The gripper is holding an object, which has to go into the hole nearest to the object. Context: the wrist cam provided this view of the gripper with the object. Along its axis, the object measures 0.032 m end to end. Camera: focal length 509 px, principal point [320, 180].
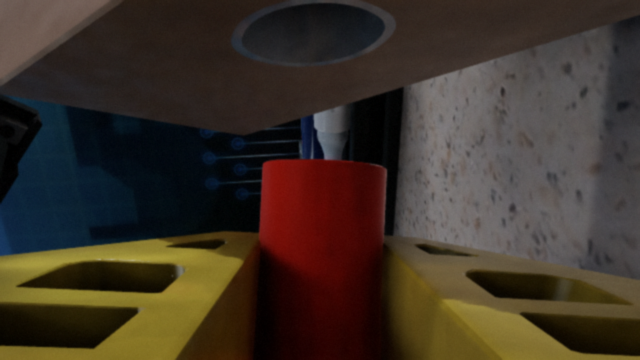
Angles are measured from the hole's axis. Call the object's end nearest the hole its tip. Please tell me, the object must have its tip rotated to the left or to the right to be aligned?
To the left.
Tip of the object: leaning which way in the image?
Right
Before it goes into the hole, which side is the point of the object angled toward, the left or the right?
It's angled toward the right.
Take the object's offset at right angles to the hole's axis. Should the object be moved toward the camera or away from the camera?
toward the camera
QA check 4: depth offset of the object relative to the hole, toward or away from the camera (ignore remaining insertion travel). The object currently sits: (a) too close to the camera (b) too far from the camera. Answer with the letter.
b
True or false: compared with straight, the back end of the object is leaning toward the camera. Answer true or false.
false
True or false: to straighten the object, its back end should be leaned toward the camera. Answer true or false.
true
